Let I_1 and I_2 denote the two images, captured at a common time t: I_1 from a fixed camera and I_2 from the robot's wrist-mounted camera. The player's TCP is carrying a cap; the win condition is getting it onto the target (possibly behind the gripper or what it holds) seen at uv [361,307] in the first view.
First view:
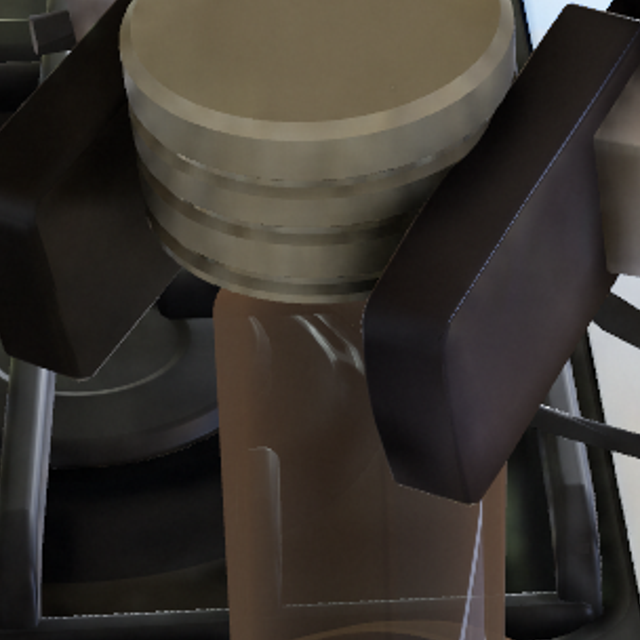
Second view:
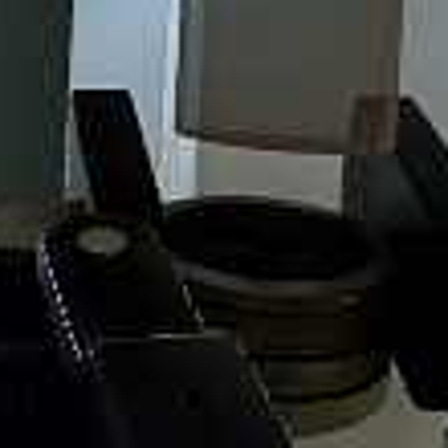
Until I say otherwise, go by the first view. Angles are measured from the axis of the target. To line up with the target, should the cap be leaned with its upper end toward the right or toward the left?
Its upper end should be leaned toward the right.
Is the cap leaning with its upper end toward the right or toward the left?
Its upper end is leaning toward the left.
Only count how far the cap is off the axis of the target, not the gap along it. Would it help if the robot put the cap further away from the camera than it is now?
Yes
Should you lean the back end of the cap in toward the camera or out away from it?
away
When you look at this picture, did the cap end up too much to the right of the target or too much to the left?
left
